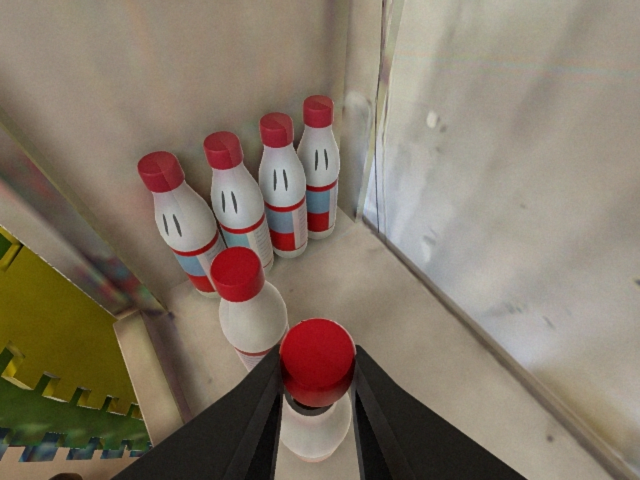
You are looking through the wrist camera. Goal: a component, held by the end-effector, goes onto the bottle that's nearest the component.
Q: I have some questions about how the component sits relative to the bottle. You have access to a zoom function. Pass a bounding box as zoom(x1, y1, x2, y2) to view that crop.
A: zoom(260, 310, 400, 450)
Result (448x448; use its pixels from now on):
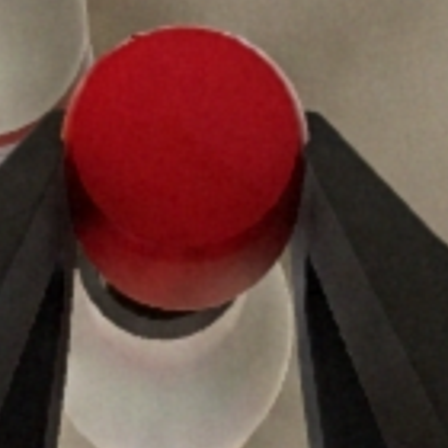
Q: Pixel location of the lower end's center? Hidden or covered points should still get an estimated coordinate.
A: (184, 184)
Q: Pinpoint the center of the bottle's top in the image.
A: (164, 239)
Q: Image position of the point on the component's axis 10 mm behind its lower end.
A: (184, 146)
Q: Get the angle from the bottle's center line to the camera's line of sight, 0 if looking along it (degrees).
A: 12
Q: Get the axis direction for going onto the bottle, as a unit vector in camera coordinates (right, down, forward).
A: [-0.01, 0.61, 0.80]
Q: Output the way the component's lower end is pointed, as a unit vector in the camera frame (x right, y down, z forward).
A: [-0.01, 0.69, 0.73]
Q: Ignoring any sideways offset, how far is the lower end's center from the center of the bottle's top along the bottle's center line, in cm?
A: Hard to tell when looking along the axis: probably 0.40 to 1.80 cm. A look from the side would settle it.
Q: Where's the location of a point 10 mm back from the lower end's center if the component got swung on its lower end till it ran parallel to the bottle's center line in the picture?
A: (184, 157)
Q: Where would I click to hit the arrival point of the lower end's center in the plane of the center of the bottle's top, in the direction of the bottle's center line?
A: (183, 217)
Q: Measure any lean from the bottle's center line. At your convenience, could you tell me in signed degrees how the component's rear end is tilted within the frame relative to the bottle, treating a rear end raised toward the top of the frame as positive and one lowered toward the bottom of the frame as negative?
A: +6°
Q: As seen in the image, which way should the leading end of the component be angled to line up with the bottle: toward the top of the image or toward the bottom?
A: top
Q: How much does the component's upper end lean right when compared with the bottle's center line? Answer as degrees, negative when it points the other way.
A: 0
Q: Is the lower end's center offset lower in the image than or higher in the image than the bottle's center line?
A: Higher
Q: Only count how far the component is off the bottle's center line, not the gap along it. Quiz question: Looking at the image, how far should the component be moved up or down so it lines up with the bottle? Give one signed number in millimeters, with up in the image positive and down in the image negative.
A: -2.4 mm
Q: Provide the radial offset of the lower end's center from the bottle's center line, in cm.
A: 0.33
